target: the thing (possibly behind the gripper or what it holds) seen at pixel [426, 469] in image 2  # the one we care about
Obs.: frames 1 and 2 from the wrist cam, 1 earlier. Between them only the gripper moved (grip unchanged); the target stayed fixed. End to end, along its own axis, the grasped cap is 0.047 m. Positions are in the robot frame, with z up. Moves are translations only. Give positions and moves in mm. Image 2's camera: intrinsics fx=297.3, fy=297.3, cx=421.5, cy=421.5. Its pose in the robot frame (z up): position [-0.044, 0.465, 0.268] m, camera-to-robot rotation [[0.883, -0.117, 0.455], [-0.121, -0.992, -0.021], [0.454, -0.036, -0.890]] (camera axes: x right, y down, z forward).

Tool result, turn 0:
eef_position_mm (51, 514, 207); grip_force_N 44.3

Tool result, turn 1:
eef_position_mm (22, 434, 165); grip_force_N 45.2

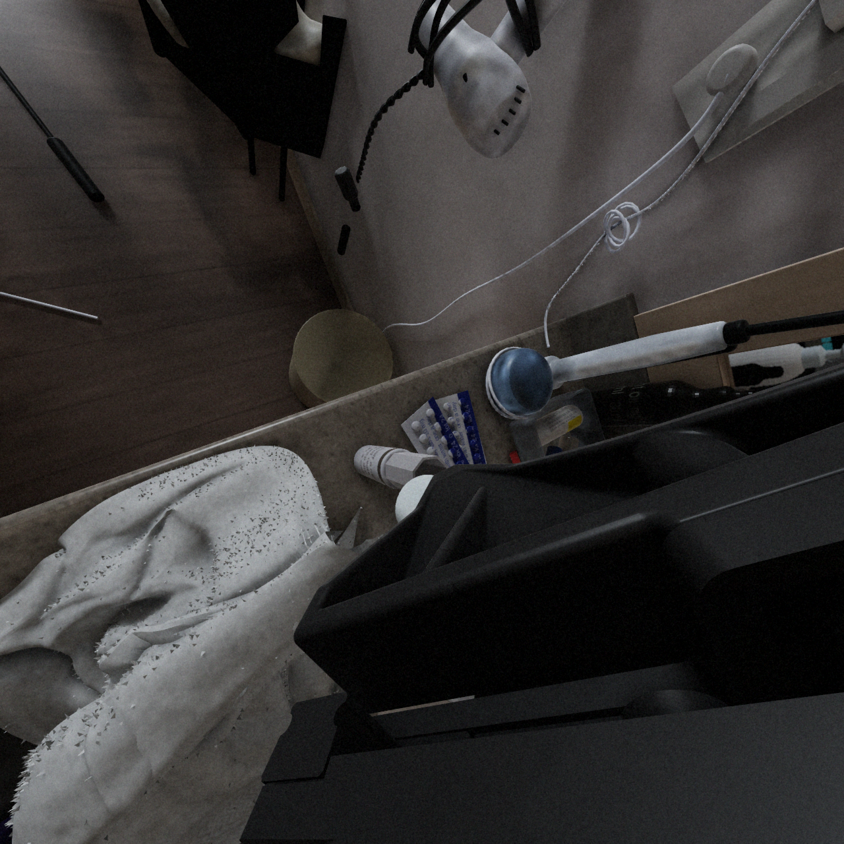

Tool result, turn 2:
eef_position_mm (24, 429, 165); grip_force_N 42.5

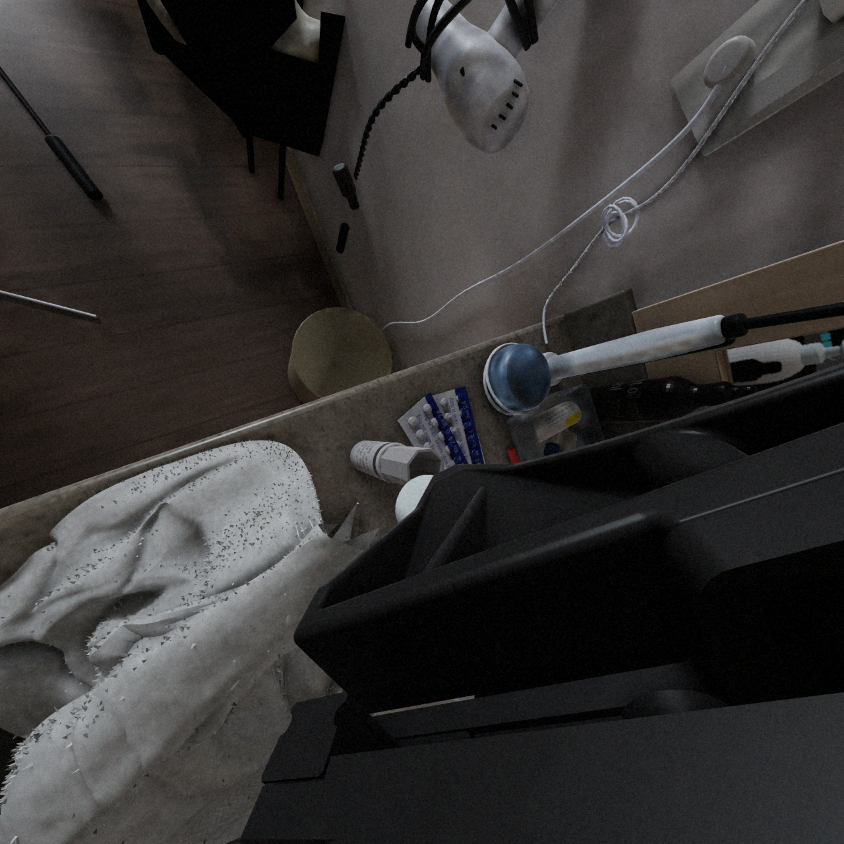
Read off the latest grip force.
42.5 N
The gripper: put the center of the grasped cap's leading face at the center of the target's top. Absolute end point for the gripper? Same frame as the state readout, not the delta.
(38, 441, 145)
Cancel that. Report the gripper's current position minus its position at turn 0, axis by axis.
(-27, -85, -42)
